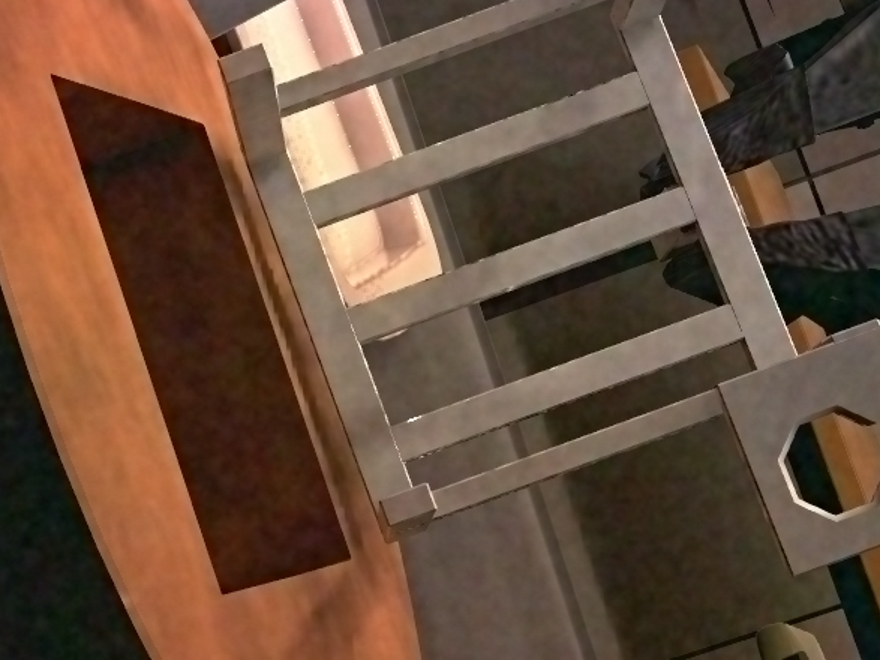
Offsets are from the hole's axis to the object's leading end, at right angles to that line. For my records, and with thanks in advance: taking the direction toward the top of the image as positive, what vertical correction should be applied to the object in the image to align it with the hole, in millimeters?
+2.6 mm
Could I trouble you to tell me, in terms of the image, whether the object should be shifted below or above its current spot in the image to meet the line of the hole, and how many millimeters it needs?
Above, 2.6 mm
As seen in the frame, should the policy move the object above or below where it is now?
Above
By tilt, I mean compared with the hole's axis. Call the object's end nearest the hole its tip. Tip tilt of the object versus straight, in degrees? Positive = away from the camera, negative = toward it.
-13°
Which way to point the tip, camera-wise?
Away from the camera.
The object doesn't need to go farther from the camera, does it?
No, it doesn't.
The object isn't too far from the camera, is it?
Yes, it is.
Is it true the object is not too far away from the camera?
No
